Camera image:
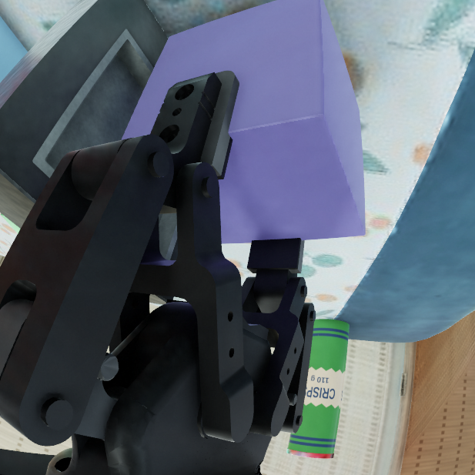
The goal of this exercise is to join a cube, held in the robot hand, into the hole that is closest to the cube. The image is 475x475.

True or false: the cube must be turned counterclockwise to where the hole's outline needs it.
False
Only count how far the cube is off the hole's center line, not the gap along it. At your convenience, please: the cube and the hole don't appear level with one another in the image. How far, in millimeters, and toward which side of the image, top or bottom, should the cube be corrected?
Toward the bottom, 0.9 mm
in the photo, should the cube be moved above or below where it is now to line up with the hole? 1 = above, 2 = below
2
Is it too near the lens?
No
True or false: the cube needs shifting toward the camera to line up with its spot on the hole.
True
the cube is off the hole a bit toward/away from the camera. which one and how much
away, 20.4 mm
